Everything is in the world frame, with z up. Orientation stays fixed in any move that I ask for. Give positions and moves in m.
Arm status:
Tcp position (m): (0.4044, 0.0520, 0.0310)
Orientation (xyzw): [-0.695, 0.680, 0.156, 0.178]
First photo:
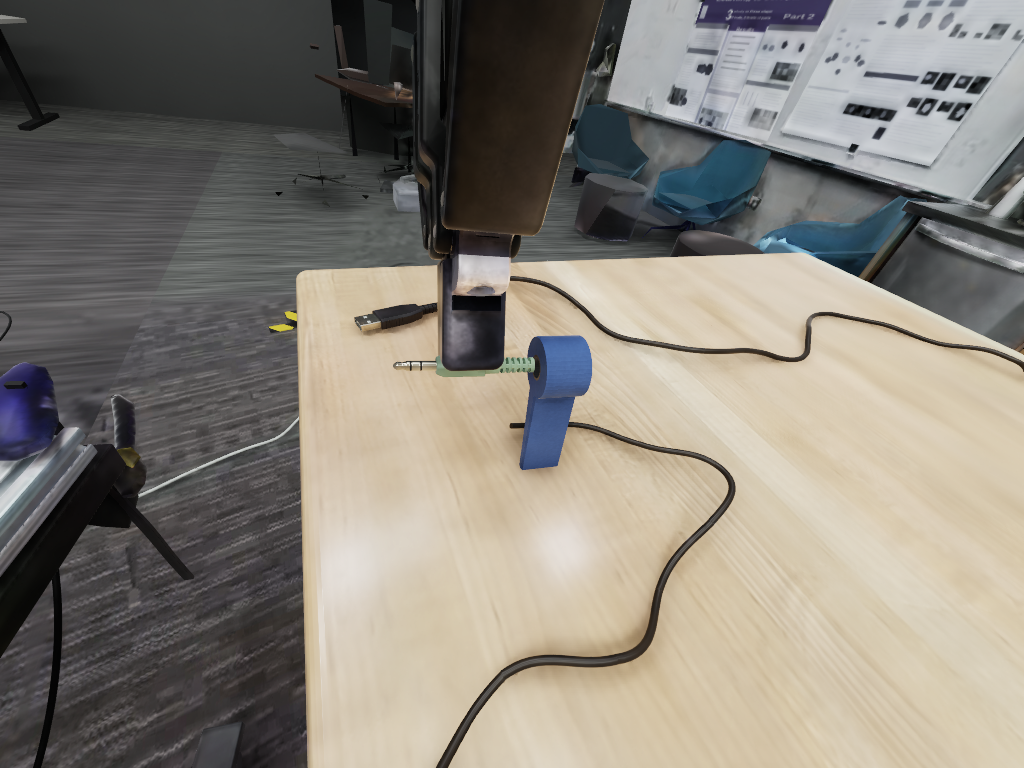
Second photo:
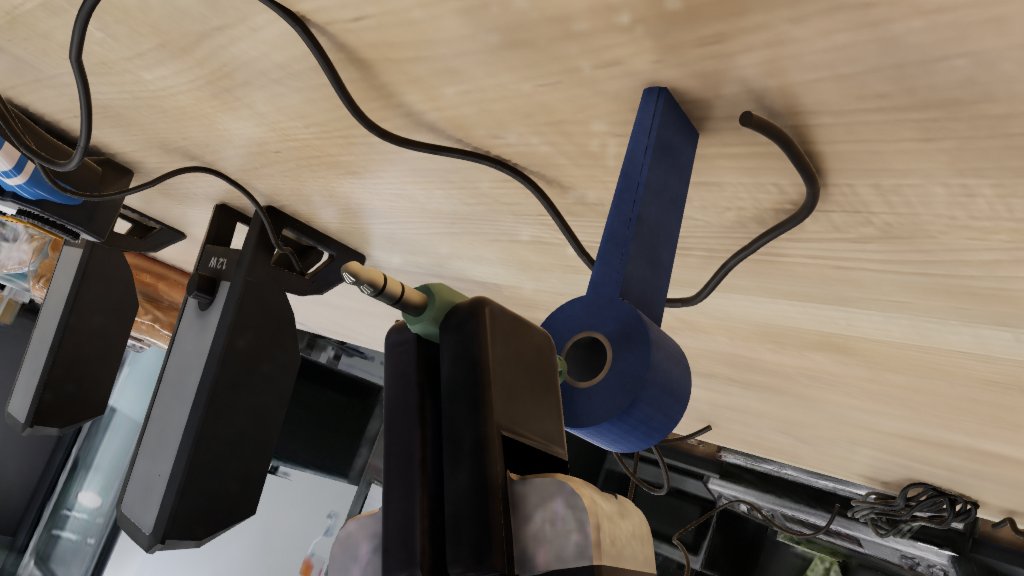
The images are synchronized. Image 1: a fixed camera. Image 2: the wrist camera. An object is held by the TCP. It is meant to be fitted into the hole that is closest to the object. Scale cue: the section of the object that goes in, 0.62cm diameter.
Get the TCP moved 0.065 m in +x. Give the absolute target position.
(0.4694, 0.0520, 0.0310)
